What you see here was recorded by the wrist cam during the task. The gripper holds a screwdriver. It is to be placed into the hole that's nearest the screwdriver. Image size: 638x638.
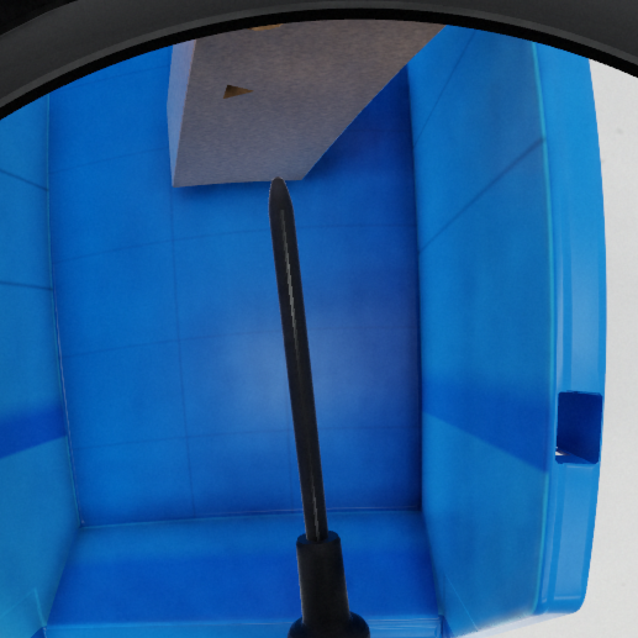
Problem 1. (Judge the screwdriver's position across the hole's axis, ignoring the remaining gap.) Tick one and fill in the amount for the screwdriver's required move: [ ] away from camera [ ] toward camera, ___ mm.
Toward camera, 6.5 mm
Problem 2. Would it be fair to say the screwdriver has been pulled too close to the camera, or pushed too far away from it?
pushed
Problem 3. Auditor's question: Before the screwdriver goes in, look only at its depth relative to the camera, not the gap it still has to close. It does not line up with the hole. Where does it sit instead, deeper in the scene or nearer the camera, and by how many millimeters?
Deeper in the scene, 6.5 mm
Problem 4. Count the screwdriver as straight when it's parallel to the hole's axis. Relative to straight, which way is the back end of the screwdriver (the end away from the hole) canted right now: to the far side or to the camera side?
Far side
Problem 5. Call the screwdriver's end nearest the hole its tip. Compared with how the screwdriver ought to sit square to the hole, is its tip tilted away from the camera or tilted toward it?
Toward it
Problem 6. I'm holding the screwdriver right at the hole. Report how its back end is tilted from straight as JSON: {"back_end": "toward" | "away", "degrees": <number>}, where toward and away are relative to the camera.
{"back_end": "away", "degrees": 3}
